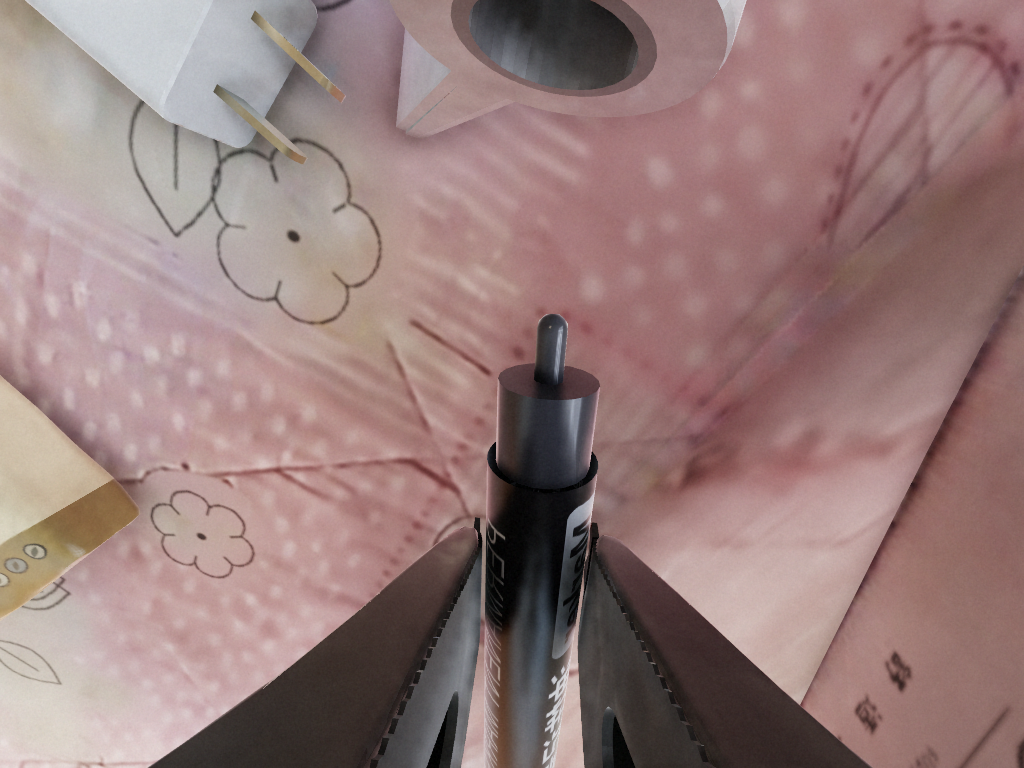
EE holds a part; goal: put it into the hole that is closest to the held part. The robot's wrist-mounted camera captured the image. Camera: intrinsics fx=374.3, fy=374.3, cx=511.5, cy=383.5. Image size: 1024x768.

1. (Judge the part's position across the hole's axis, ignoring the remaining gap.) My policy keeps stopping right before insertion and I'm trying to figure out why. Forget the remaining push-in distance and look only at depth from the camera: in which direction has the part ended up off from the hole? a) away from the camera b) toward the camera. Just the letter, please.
b
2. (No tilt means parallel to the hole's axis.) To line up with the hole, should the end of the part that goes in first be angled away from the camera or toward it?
away
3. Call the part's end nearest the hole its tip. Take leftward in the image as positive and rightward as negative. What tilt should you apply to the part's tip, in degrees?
-9°
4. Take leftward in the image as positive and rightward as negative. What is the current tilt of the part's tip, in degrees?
9°
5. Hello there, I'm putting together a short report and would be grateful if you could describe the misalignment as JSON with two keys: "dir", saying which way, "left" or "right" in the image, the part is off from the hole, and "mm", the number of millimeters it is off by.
{"dir": "right", "mm": 5.7}
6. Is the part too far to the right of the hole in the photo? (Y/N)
Y
